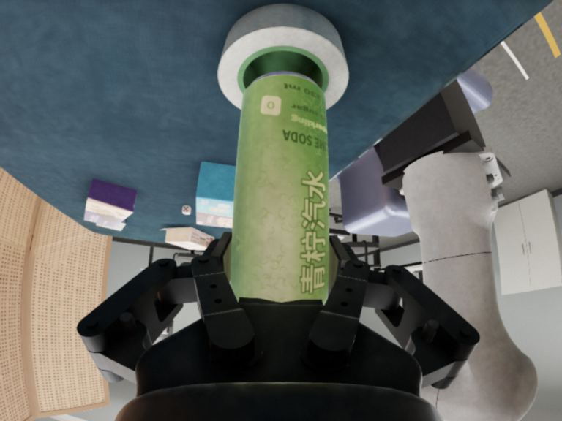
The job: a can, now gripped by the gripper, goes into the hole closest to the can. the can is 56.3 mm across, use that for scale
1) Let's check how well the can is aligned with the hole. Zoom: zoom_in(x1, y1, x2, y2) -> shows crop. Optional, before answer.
zoom_in(110, 0, 460, 350)
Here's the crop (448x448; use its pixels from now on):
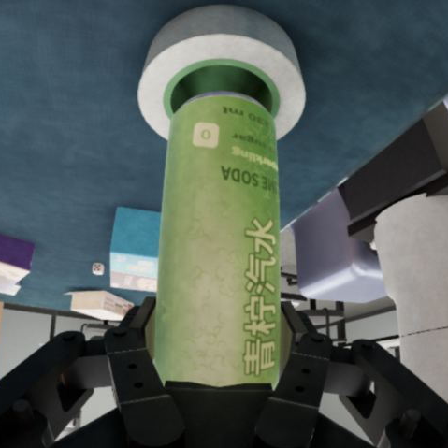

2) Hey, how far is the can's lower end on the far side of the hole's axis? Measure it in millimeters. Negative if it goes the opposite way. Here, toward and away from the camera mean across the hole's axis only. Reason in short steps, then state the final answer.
Leading end at [222, 119], hole at [221, 104]
Gap along the axis ≈ 12.4 mm
Pushed straight in, it lands at [223, 104]
Its miss has a component of 0.7 px nearer to the camera
Scale that way ≈ 1.25 px/mm
Offset = 0.7 / 1.25 = 0.6 mm
Answer: -0.6

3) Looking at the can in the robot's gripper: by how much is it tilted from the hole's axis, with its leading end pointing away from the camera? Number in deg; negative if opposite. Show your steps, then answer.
If it were straight, the can would be seen about 45° from end-on
It's seen about 54° from end-on
Its rear end leans 54 - 45 = 9° further from the camera, so its leading end points nearer to the camera
Answer: -9

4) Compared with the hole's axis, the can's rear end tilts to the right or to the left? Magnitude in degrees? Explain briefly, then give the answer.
Leading end at [222, 119]
50 mm back along its center line: [220, 203]
If it were straight, that would be at [221, 196]
The difference has a component of 0.8 px to the left
At about 2.11 px/mm, that's 0.8 / 2.11 = 0.4 mm
Its rear end leans asin(0.4 / 50) = 0° that way
Answer: 0 deg

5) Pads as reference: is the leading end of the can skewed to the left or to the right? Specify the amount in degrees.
0 deg

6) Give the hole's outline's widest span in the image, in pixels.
102

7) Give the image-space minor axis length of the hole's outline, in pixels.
72

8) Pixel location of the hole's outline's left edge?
[170, 105]

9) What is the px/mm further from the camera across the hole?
1.2

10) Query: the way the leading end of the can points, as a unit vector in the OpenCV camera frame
[0.02, -0.99, 0.16]
